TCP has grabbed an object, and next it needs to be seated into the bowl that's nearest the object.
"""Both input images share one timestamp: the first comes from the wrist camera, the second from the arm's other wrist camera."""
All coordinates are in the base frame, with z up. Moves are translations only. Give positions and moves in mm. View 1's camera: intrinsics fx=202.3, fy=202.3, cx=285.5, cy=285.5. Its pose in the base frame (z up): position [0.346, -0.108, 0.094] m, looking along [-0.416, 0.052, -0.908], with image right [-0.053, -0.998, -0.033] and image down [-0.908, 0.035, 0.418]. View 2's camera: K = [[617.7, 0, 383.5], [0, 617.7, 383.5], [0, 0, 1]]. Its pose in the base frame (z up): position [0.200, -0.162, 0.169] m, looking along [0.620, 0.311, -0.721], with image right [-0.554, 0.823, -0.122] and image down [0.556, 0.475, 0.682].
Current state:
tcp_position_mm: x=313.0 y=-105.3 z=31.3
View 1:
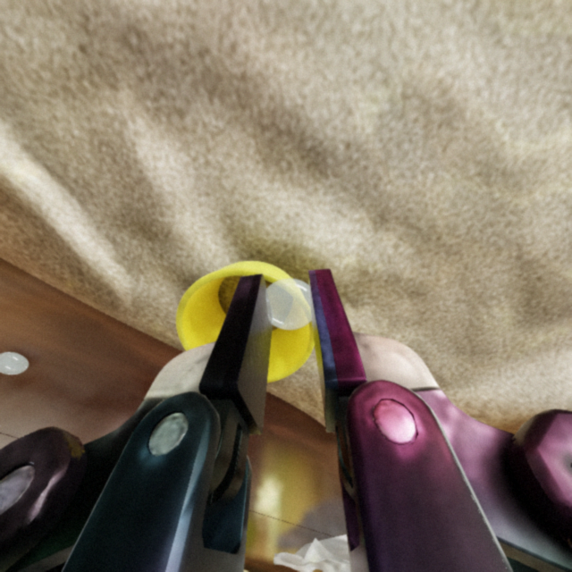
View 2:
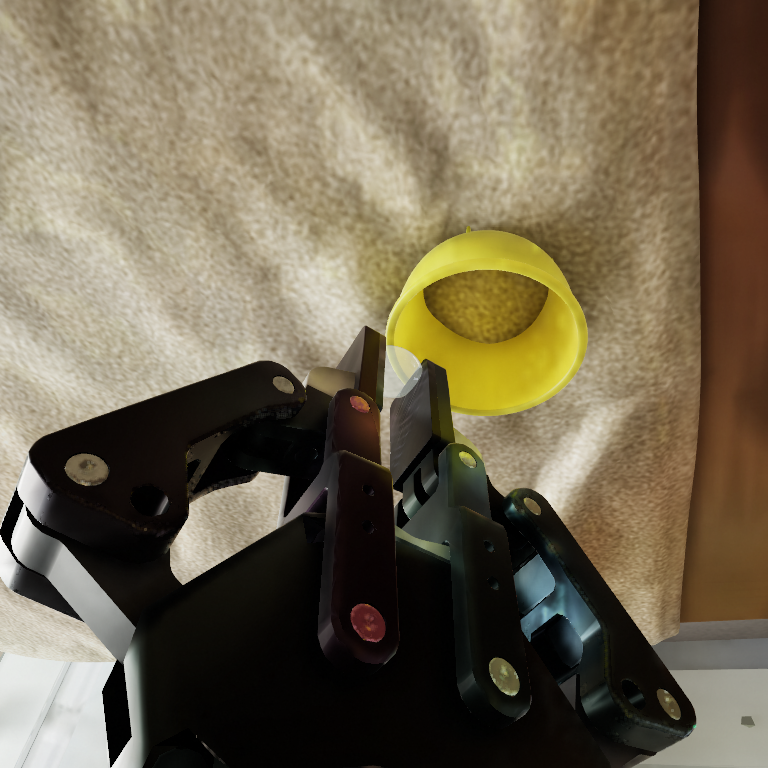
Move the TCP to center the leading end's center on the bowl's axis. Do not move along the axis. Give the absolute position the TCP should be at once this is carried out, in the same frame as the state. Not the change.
x=293.7 y=-85.9 z=31.3
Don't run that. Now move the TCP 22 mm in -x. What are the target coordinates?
x=291.0 y=-105.3 z=31.3
